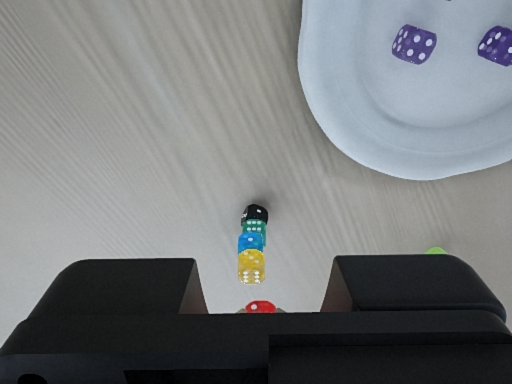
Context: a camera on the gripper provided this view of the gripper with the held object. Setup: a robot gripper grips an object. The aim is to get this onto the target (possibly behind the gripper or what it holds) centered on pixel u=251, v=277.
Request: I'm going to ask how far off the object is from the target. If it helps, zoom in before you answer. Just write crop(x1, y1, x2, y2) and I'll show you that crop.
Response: crop(190, 230, 290, 330)
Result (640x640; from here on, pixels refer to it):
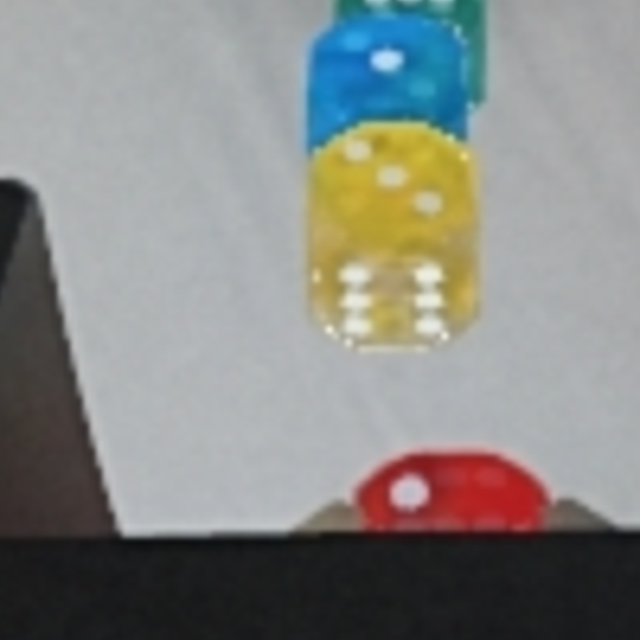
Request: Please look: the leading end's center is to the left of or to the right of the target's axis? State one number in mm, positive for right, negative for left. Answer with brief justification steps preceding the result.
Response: Leading end at (450, 500), target at (392, 301)
Gap along the axis ≈ 19.2 mm
Pushed straight on, it lands at (447, 299)
Its miss has a component of 54.9 px right
Scale that way ≈ 12.37 px/mm
Offset = 54.9 / 12.37 = 4.4 mm
Answer: 4.4
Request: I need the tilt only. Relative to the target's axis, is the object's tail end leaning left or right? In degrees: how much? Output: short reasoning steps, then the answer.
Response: Leading end at (450, 500)
10 mm back along its center line: (452, 626)
If it were straight, that would be at (451, 621)
The difference has a component of 1.2 px right
At about 14.33 px/mm, that's 1.2 / 14.33 = 0.1 mm
Its tail end leans asin(0.1 / 10) = 1° that way, so its leading end points left
Answer: right, 1°
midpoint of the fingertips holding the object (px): (440, 552)
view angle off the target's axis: 48°
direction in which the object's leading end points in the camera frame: [-0.01, -0.61, 0.80]
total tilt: 3°
